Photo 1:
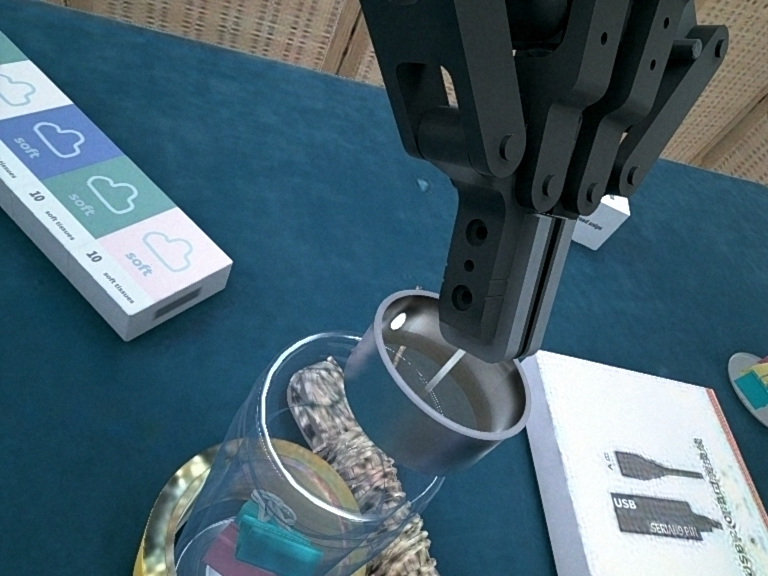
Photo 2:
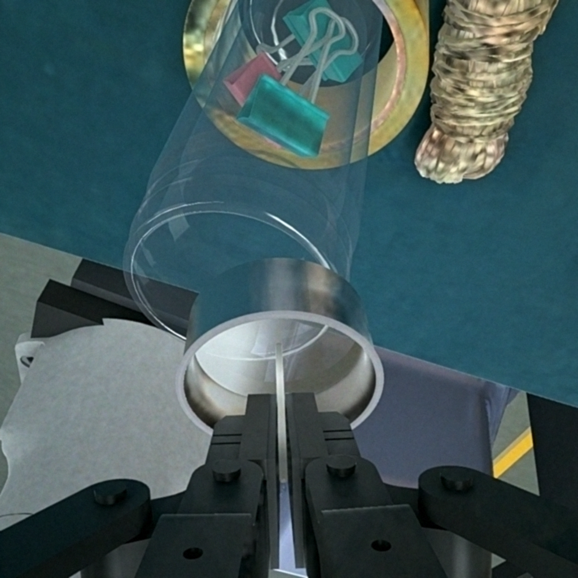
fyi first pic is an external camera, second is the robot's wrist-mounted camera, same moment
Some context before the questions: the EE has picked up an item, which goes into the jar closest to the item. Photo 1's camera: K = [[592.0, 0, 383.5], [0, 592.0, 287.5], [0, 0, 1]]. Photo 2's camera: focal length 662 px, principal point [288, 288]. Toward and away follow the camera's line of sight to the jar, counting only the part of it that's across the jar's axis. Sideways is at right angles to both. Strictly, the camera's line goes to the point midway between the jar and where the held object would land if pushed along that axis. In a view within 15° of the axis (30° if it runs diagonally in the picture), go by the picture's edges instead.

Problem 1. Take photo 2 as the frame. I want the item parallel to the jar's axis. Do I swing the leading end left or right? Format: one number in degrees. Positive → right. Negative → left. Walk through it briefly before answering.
Leading end at [278, 327]
30 mm back along its center line: [281, 416]
If it were straight, that would be at [258, 421]
The difference has a component of 20.6 px right
At about 4.24 px/mm, that's 20.6 / 4.24 = 4.9 mm
Its back end leans asin(4.9 / 30) = 9° that way, so its leading end points left
Final answer: 9
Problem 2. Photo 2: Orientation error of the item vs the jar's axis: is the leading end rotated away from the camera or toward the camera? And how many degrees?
7° away
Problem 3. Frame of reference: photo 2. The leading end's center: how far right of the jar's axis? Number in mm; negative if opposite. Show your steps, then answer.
Leading end at [278, 327], jar at [231, 291]
Gap along the axis ≈ 7.9 mm
Pushed straight in, it lands at [282, 305]
Its miss has a component of 53.4 px right
Scale that way ≈ 3.62 px/mm
Offset = 53.4 / 3.62 = 14.8 mm
Final answer: 14.8
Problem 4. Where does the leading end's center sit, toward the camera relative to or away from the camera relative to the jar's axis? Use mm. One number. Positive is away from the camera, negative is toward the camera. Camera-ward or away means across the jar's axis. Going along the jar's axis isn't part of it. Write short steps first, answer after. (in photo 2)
Photo 2: leading end at [278, 327], jar at [231, 291]
Photo 1: leading end at [415, 402], jar at [360, 416]
Let g be the gap along the axis, d the offset away from photo 2's camera, and s the offset to the right in photo 2
s ≈ 14.7 mm
In photo 2 it looks 5.7 mm out along the axis: 0.73 g + 0.68 d - 0.04 s = 5.7
In photo 1 it looks 13.2 mm out along the axis: 0.56 g - 0.55 d + 0.61 s = 13.2
Solving: g = 8.1 mm, d = 0.6 mm
Final answer: 0.6
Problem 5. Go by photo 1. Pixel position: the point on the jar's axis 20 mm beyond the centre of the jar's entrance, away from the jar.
[386, 382]
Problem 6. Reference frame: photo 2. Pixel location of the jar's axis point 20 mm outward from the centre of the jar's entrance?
[214, 346]
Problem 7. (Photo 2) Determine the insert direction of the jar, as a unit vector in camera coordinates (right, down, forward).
[0.14, -0.70, 0.70]
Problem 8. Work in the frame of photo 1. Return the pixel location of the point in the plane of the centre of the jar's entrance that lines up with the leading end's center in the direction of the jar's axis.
[404, 414]
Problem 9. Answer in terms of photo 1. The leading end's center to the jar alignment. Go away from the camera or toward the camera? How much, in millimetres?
11.0 mm toward
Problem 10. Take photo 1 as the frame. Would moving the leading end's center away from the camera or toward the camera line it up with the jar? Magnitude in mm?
11.0 mm toward
